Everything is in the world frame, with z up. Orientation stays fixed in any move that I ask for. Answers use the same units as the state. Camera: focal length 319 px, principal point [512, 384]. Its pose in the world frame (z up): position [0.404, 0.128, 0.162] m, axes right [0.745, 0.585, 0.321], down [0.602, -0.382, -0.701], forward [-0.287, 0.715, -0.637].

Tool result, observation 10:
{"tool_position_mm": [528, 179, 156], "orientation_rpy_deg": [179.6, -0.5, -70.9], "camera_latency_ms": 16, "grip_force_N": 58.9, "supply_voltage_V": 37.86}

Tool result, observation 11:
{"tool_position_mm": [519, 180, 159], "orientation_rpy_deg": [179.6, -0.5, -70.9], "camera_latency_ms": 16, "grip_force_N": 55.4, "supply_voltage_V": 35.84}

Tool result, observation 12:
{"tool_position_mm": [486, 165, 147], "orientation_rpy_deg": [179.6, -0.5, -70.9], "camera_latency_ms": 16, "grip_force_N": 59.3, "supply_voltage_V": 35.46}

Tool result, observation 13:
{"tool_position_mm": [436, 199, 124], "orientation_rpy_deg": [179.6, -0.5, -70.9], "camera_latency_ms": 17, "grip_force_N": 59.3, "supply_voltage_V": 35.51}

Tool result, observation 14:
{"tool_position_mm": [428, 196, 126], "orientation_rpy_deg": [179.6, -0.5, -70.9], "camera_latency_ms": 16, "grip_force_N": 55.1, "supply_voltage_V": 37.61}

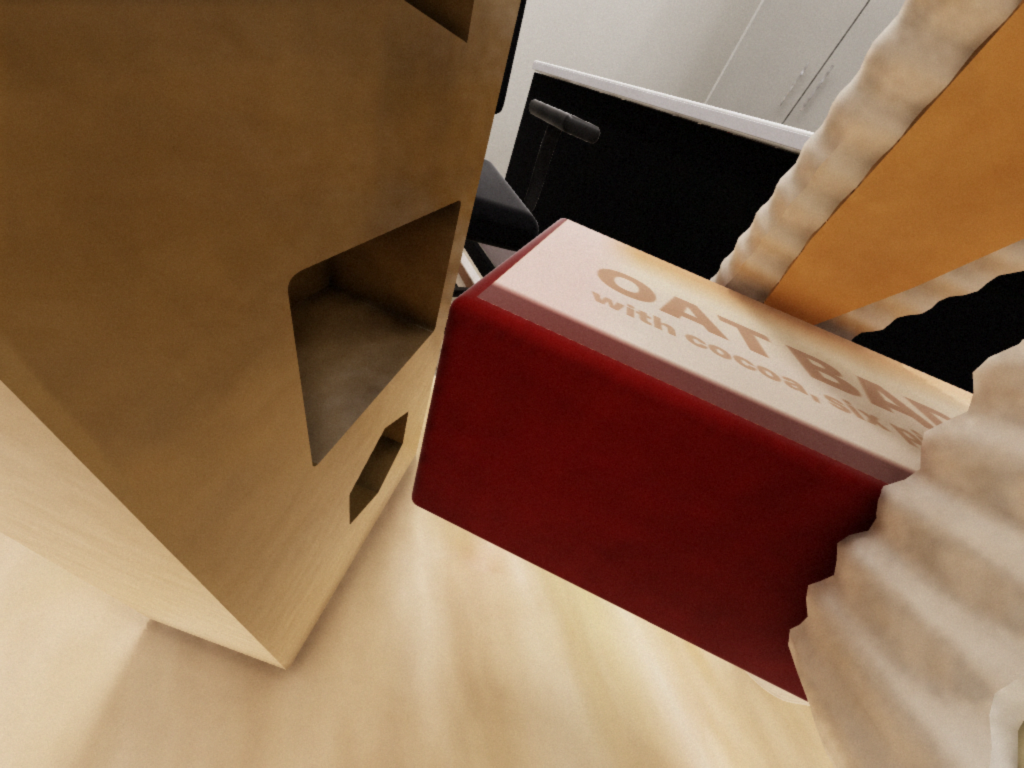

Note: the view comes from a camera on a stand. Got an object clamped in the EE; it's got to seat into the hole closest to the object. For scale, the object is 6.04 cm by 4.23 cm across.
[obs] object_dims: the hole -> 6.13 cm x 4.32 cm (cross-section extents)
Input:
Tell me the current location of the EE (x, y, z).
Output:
[428, 196, 126]

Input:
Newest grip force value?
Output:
55.1 N

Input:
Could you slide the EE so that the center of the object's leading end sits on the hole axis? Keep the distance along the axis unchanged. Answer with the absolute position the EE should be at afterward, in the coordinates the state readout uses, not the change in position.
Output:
[426, 200, 118]

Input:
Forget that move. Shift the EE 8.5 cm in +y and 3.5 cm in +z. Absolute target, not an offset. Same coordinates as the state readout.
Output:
[428, 281, 161]

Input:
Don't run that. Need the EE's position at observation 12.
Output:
[486, 165, 147]
